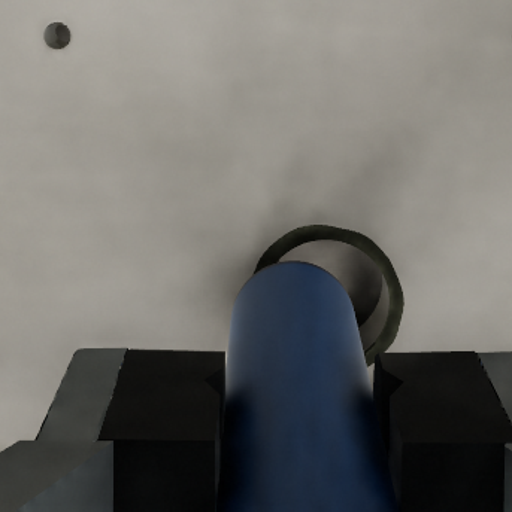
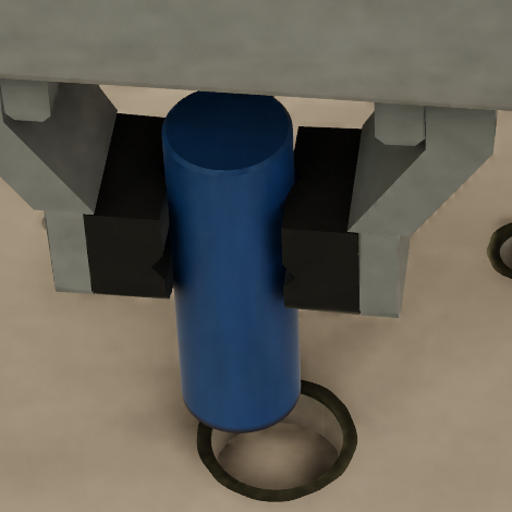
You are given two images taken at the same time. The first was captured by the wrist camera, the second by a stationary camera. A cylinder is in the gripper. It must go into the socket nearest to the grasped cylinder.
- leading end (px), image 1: [292, 320]
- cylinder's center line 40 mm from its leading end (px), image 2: [230, 179]

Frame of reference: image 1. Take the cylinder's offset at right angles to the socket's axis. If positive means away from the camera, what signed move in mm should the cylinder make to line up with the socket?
+2 mm
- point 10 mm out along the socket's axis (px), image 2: [274, 390]
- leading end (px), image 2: [241, 389]
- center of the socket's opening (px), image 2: [277, 437]
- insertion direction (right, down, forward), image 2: [0.07, 0.68, 0.73]
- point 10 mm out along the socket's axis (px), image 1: [330, 339]
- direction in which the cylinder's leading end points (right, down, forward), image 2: [0.06, 0.68, 0.73]
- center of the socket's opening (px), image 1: [325, 303]

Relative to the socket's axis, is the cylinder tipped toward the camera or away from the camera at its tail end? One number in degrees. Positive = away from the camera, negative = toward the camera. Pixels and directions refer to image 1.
-1
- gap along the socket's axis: 8 mm
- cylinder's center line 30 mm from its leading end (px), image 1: [302, 469]
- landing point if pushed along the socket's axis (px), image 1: [291, 293]

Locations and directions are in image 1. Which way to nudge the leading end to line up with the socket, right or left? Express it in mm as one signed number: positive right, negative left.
5

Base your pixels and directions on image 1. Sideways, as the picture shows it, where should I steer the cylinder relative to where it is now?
Further right
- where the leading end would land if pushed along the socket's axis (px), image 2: [243, 427]
